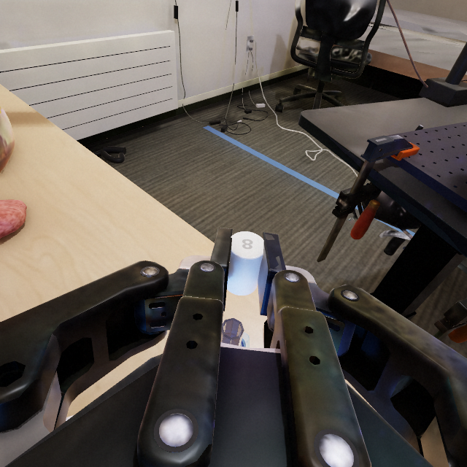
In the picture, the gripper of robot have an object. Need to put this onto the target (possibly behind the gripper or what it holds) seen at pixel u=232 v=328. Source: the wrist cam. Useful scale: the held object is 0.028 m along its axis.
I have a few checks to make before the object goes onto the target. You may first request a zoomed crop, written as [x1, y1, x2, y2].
[180, 240, 320, 380]
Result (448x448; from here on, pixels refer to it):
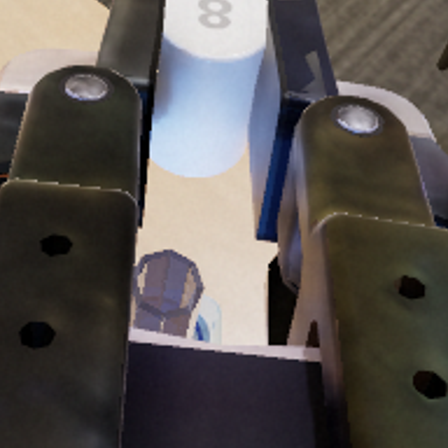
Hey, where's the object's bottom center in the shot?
(192, 130)
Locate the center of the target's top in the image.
(166, 283)
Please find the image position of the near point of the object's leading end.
(184, 177)
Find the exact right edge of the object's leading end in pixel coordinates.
(247, 141)
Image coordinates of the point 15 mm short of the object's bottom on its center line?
(204, 70)
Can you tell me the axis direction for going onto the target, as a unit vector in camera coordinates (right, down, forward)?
[-0.09, 0.70, 0.70]
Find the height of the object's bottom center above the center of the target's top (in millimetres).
33.4 mm
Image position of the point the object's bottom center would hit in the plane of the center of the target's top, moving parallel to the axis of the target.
(173, 236)
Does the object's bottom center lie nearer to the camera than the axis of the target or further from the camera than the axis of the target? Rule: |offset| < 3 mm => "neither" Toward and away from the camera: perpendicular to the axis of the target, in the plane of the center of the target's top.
Further
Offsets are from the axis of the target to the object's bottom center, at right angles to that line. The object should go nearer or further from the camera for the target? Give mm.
Nearer, 9.3 mm.
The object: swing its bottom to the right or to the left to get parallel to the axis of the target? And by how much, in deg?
0 degrees
